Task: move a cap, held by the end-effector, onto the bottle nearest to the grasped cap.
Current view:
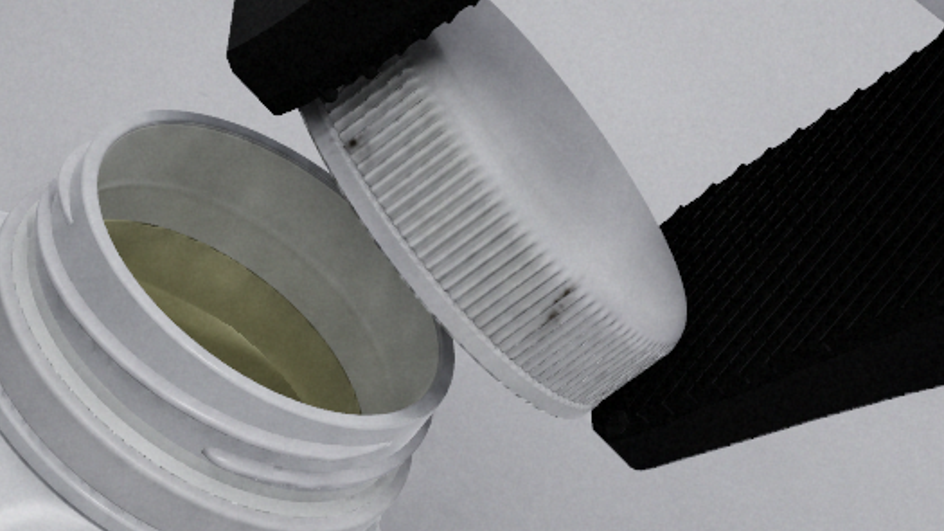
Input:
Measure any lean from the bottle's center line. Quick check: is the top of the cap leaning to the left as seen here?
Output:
No.
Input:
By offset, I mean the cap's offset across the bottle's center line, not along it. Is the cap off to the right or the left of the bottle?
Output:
It's off to the right.
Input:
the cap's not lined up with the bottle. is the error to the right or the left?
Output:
to the right
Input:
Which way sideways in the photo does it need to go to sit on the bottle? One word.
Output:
left
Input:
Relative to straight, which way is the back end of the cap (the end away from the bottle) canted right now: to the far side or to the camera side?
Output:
Far side
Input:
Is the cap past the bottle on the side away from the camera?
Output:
Yes
